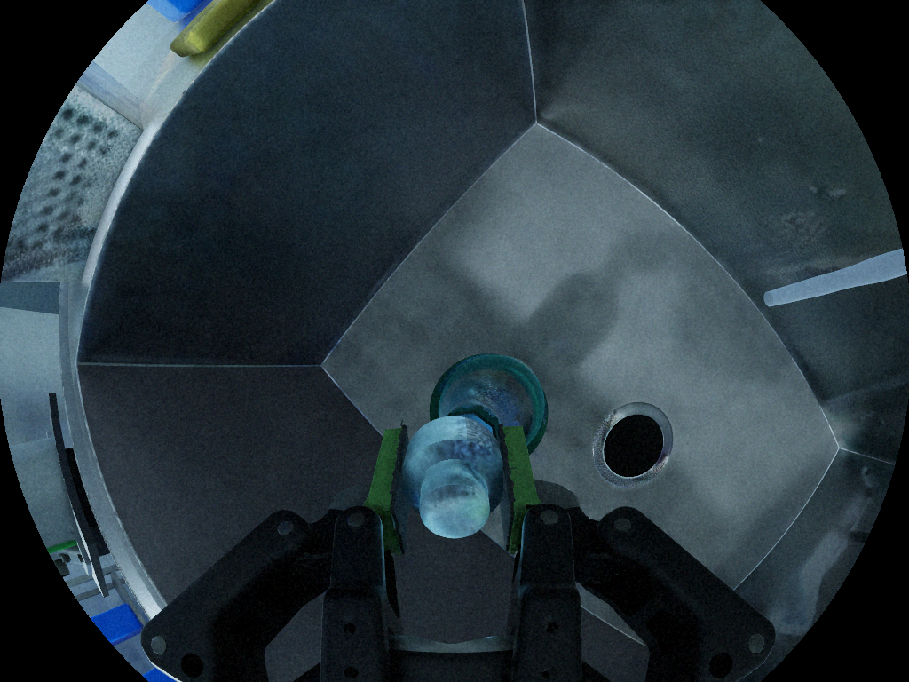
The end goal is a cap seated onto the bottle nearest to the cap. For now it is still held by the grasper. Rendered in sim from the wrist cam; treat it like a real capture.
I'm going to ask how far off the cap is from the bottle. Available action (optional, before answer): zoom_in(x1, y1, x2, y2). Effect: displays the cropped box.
zoom_in(350, 370, 520, 540)
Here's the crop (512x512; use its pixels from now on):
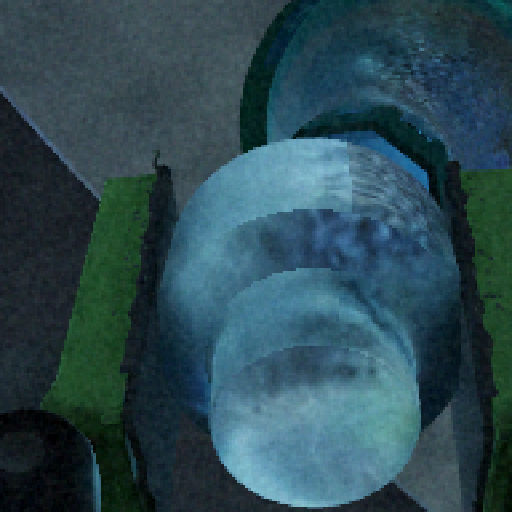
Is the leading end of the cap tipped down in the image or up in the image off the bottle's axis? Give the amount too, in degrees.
Up, 8°
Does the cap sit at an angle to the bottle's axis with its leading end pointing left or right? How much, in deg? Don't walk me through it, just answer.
Left, 14°
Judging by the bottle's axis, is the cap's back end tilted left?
No
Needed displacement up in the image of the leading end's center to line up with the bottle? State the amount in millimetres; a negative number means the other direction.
0.5
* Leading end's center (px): (311,267)
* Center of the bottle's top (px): (349,214)
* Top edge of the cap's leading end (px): (311,134)
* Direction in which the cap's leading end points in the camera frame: [-0.01, -0.08, 1.00]
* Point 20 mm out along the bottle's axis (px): (318,252)
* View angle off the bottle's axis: 18°
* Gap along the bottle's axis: 24.5 mm
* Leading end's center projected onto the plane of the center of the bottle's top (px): (350,217)
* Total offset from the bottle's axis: 0.5 mm
